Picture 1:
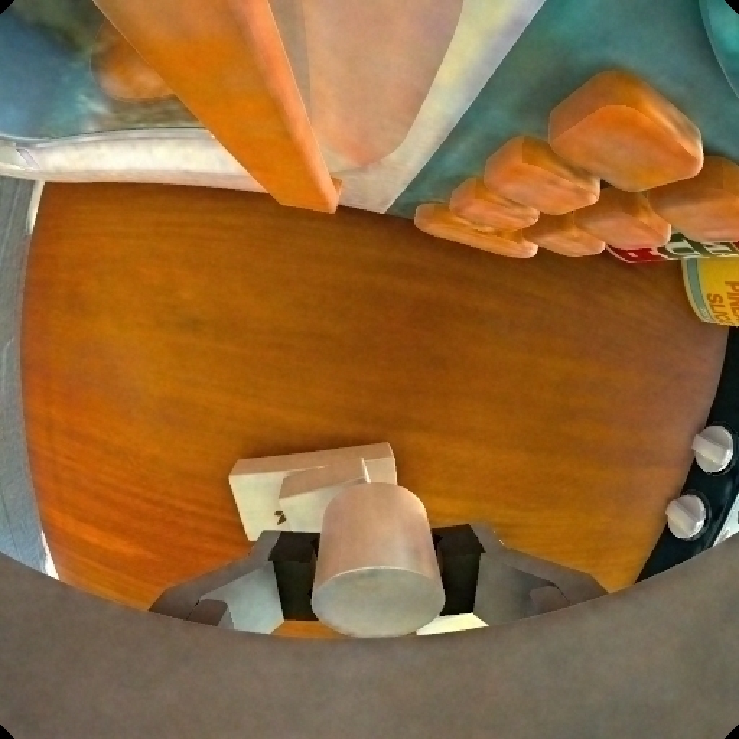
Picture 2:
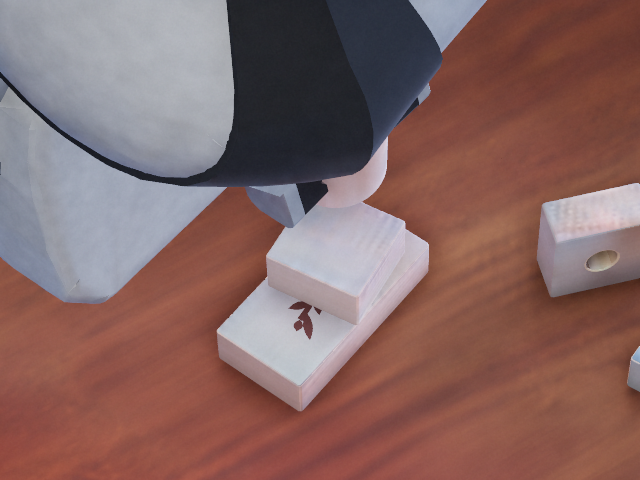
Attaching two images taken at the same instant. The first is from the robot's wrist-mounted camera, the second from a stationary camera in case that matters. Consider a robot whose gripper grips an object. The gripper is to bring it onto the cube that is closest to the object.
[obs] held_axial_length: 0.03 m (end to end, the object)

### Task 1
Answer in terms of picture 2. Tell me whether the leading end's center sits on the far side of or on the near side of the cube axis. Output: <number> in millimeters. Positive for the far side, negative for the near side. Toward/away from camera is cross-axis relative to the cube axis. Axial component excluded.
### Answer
15.8
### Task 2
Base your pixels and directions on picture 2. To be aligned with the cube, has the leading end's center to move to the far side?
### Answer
No
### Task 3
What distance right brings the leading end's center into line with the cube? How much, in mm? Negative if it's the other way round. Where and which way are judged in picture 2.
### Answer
-0.4
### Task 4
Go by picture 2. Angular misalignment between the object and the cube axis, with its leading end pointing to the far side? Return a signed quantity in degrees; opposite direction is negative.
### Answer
7
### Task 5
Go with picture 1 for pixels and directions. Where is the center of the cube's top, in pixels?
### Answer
[335, 525]
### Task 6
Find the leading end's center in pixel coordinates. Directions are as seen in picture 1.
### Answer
[375, 522]
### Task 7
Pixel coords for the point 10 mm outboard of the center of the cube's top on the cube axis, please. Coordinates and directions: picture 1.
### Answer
[335, 544]
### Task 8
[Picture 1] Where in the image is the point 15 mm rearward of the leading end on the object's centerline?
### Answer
[376, 561]
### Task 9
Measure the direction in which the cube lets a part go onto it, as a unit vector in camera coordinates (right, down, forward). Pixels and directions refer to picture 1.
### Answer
[-0.10, -0.20, 0.98]
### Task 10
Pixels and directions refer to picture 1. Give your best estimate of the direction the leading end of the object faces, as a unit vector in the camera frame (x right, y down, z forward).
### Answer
[-0.01, -0.29, 0.96]
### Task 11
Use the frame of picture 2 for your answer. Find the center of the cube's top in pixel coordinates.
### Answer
[335, 238]
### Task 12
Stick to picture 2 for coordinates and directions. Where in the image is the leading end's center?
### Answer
[335, 163]
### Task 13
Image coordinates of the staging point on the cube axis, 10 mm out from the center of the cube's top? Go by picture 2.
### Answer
[335, 218]
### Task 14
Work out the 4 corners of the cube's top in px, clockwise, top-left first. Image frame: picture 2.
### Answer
[314, 180], [407, 220], [357, 298], [263, 256]
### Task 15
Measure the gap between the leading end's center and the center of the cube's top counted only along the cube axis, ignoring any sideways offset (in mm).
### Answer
14.4
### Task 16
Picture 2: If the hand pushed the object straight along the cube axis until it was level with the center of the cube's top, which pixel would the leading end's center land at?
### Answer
[336, 192]
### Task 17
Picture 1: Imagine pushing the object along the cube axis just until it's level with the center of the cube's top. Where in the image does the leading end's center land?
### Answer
[369, 496]
